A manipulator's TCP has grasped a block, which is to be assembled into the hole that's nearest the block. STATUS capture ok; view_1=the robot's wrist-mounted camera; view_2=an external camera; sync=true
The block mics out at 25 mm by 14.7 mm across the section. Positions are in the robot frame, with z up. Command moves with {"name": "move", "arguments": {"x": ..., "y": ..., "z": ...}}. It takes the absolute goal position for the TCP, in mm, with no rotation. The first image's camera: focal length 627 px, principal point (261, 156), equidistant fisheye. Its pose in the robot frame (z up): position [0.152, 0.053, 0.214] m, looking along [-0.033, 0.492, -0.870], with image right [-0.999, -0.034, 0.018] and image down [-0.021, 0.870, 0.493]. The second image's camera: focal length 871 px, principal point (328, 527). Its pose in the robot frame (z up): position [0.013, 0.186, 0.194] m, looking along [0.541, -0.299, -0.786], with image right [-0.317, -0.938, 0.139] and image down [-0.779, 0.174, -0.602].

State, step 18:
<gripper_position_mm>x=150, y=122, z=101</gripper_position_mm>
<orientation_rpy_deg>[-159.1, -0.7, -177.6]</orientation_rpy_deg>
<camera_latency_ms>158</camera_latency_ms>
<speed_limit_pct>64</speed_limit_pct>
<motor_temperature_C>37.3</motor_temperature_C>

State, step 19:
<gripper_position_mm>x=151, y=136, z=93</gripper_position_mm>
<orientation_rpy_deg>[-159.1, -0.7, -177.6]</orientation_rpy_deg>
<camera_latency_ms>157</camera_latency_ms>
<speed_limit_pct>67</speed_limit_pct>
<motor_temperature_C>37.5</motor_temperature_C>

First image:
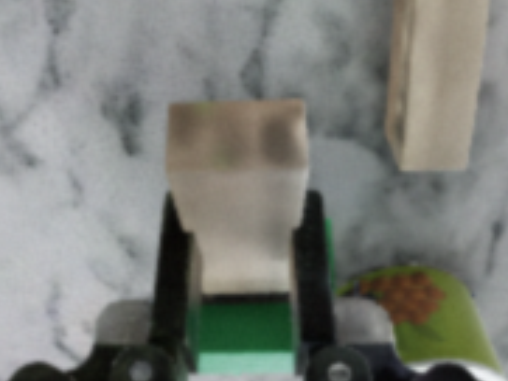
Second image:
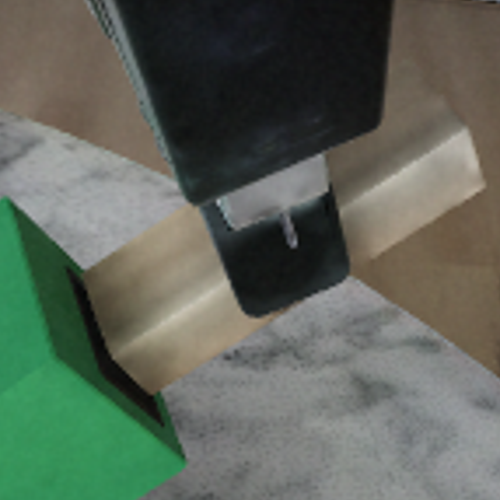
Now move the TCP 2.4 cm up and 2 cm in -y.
{"name": "move", "arguments": {"x": 151, "y": 116, "z": 117}}
